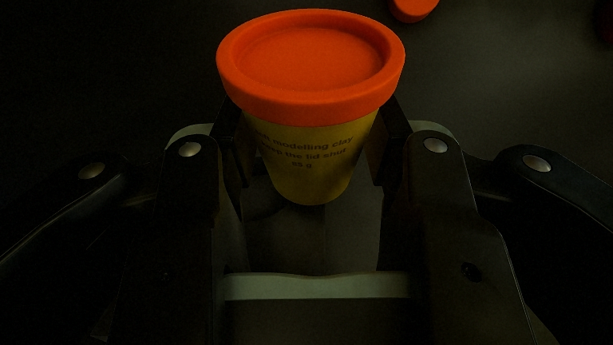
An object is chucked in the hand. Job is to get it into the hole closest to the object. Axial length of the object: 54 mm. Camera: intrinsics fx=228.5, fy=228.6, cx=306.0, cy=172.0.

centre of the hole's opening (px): x=254, y=184
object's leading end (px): x=310, y=168
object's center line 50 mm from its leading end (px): x=309, y=59
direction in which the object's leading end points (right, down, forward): [0.02, 0.60, 0.80]
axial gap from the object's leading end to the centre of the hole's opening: 8.8 mm
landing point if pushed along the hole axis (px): x=310, y=182
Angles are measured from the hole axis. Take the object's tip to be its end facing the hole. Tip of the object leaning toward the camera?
No
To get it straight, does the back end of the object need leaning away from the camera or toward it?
Away from the camera
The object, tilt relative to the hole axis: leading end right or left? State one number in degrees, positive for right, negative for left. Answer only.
1
